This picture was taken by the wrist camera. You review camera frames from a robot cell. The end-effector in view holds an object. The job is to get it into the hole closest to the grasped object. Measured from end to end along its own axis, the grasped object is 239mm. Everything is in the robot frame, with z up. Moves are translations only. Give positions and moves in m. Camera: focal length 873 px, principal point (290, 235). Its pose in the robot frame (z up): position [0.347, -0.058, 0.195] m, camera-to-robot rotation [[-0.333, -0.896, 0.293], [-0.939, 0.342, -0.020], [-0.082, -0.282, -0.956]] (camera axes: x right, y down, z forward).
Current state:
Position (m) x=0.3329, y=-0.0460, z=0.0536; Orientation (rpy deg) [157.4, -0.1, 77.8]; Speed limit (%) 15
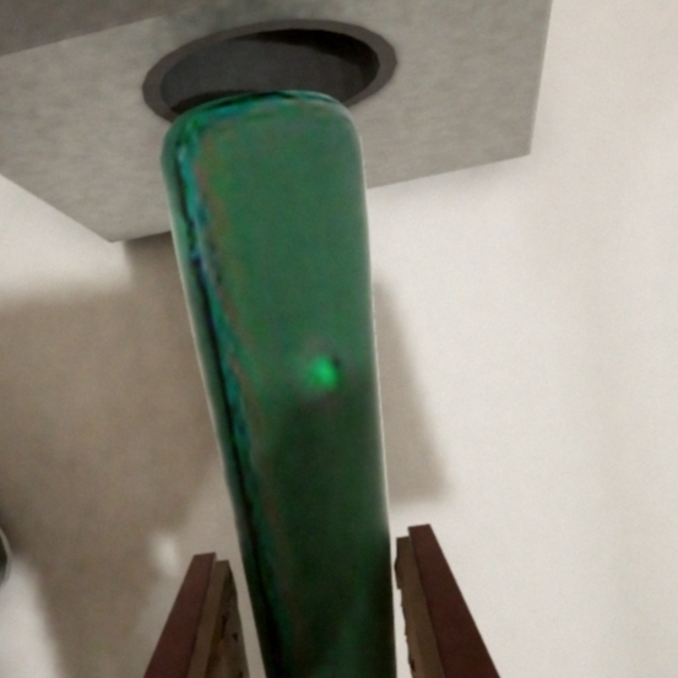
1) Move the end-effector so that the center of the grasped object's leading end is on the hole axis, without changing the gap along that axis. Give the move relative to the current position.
x=-0.0006, y=-0.0032, z=0.0017
